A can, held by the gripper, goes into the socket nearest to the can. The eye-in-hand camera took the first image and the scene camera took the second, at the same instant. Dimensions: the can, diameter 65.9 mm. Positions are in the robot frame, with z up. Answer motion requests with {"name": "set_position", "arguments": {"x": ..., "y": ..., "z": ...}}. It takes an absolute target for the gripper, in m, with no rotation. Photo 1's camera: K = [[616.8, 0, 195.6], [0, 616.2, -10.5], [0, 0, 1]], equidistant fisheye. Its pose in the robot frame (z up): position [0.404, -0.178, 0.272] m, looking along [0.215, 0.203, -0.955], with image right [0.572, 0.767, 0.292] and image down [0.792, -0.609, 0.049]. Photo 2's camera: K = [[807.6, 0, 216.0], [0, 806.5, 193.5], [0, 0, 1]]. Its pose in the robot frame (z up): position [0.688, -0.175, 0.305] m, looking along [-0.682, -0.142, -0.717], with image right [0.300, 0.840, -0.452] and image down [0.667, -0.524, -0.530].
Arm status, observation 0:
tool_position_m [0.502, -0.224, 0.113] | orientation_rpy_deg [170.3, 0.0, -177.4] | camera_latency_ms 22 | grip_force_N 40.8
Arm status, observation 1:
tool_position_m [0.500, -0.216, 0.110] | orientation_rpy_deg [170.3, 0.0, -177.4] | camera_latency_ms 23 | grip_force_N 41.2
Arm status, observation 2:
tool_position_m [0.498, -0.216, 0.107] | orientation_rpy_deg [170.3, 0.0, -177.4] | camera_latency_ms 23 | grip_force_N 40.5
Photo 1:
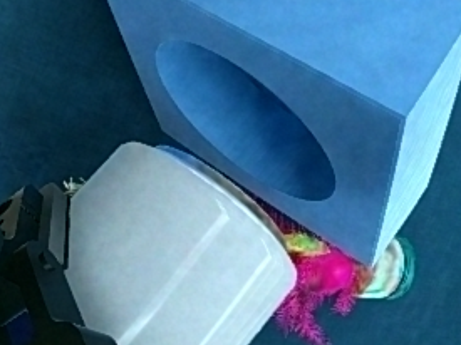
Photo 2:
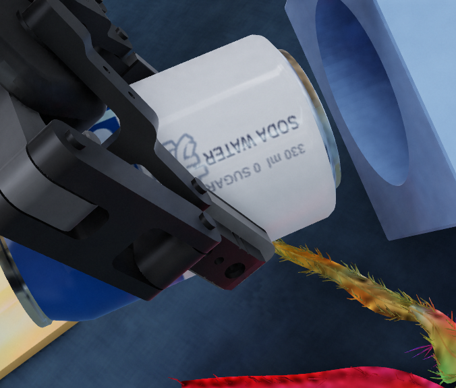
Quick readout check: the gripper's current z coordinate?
0.107 m
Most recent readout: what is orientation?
[170.3, 0.0, -177.4]
